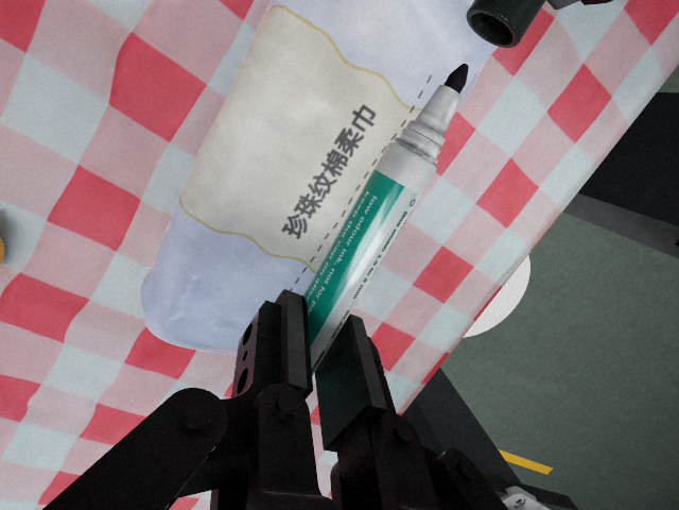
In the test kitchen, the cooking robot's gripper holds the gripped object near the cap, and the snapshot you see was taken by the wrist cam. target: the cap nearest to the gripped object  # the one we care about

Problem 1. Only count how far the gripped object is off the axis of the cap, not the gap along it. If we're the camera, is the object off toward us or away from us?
toward us
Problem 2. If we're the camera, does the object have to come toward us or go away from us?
away from us
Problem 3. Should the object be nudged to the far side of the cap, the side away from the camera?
Yes
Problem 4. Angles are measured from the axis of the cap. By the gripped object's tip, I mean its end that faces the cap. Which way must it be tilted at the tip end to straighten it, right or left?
right
